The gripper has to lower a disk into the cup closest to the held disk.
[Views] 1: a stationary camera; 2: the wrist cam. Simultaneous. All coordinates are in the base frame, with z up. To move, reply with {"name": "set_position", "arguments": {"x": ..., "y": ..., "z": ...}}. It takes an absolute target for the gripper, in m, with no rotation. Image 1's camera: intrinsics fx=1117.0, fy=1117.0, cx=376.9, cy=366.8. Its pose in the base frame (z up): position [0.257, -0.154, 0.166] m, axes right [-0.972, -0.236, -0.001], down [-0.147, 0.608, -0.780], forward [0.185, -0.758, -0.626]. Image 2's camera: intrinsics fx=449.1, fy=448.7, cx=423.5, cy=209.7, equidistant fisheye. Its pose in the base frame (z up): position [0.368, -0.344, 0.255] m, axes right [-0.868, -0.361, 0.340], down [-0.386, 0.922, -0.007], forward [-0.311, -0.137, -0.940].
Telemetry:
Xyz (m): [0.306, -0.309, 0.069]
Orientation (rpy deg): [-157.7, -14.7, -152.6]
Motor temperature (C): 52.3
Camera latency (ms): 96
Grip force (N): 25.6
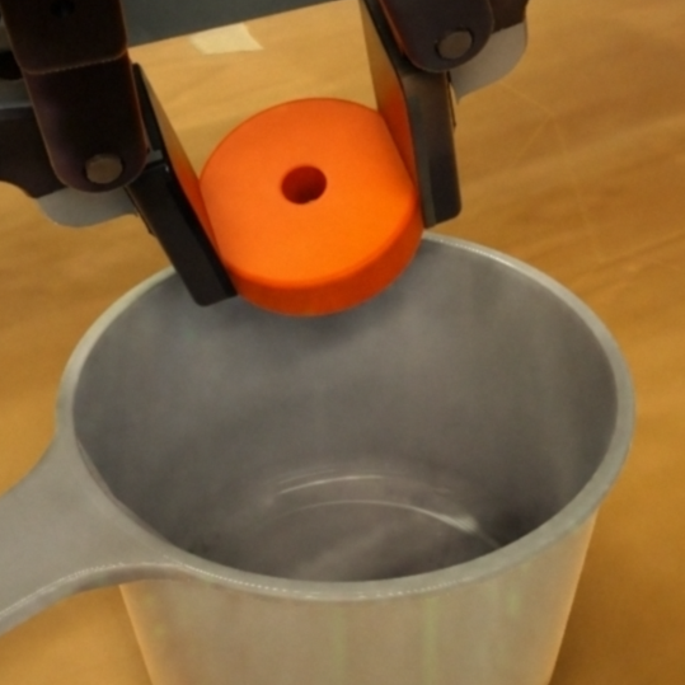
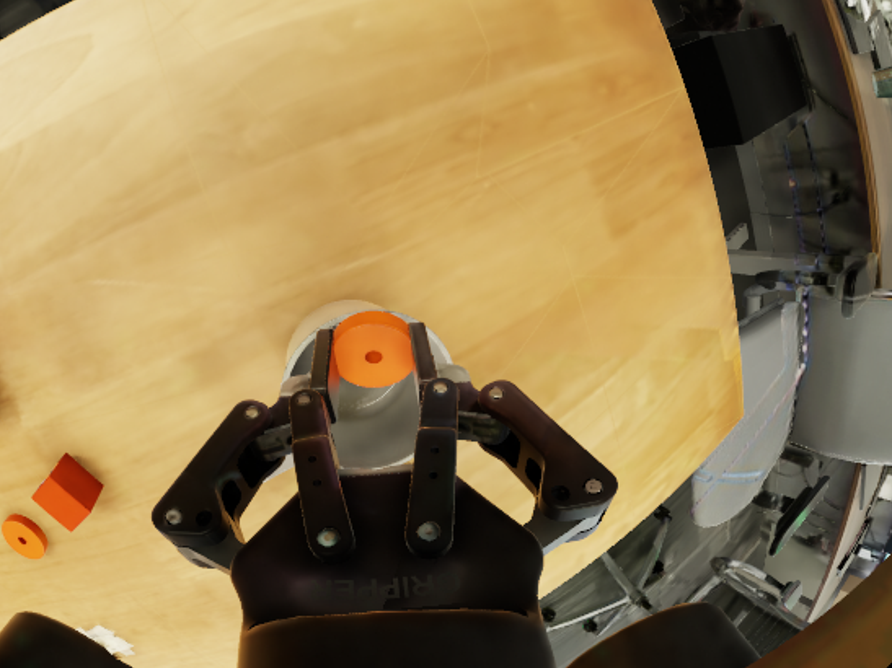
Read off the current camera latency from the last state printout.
96 ms
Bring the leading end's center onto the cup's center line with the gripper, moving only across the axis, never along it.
{"name": "set_position", "arguments": {"x": 0.294, "y": -0.282, "z": 0.069}}
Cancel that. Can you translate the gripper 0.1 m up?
{"name": "set_position", "arguments": {"x": 0.306, "y": -0.309, "z": 0.169}}
